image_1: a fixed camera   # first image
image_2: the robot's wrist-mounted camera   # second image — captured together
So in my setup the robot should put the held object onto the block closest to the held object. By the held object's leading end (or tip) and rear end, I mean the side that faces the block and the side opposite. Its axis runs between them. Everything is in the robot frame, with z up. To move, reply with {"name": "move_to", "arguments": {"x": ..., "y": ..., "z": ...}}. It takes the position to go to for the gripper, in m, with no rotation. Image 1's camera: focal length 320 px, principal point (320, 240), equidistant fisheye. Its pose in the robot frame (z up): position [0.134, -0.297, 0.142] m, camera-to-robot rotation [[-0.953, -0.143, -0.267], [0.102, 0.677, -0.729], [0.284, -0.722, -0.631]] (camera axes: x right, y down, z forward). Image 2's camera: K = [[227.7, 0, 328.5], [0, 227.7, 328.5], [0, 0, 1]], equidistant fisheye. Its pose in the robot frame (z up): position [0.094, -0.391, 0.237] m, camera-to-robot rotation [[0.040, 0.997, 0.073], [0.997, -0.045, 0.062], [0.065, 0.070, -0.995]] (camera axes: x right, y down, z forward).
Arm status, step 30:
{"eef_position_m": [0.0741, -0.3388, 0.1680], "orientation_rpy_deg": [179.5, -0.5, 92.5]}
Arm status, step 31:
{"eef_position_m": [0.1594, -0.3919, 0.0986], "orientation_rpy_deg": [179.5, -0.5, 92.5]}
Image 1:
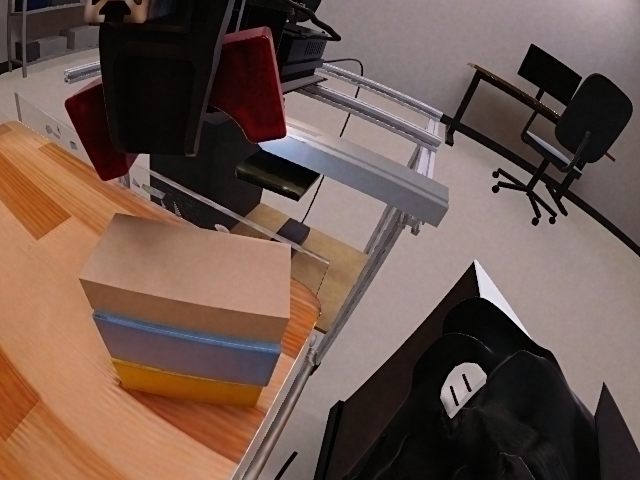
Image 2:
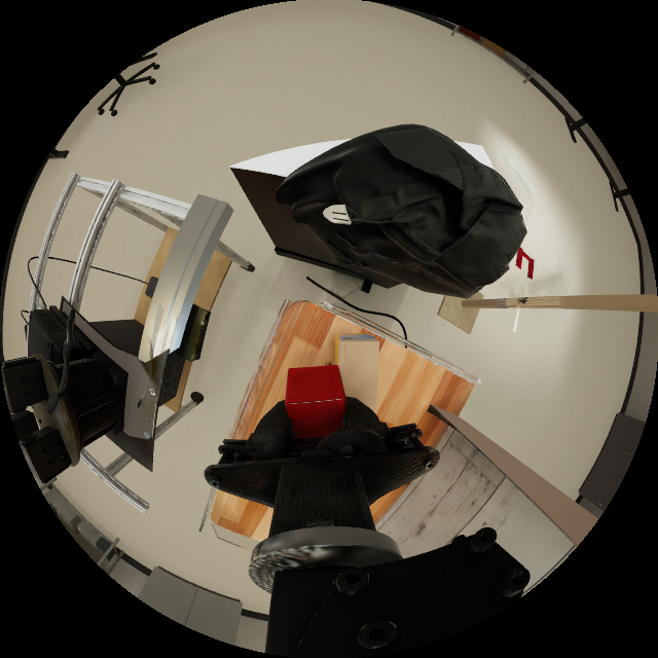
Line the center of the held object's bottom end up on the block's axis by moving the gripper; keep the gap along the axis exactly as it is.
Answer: {"name": "move_to", "arguments": {"x": 0.1529, "y": -0.3592, "z": 0.0986}}

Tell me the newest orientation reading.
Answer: [179.5, -0.5, 92.5]

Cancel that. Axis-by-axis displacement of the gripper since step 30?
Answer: [0.0853, -0.0531, -0.0694]
